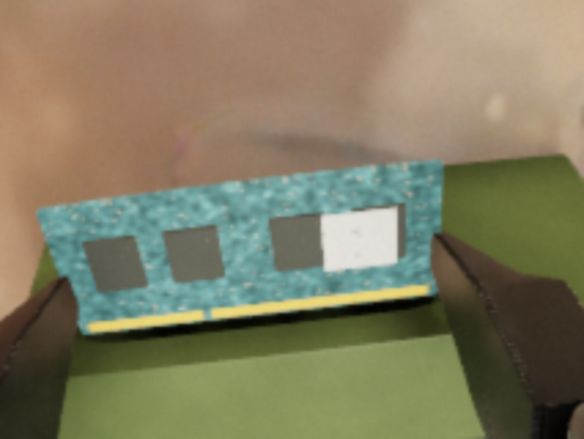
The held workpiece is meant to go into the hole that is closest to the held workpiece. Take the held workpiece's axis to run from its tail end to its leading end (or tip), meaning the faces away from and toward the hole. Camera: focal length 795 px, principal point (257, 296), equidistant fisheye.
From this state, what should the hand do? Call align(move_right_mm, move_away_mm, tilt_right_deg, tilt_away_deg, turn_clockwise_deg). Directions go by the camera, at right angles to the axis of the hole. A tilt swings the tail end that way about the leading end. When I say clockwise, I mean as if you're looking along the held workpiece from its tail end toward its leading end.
align(0.8, 0.3, 0, 5, 0)
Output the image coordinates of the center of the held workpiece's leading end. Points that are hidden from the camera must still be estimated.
(257, 313)
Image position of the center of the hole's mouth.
(262, 318)
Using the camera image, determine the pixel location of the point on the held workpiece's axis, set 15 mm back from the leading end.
(247, 252)
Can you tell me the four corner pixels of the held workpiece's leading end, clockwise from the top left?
(82, 330), (436, 290), (437, 294), (82, 334)
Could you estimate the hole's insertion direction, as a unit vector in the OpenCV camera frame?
[0.12, 0.77, 0.63]
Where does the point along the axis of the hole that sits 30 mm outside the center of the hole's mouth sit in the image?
(241, 181)
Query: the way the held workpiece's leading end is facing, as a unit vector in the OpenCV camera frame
[0.12, 0.71, 0.69]
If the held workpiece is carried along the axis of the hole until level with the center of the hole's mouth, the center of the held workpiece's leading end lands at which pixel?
(258, 319)
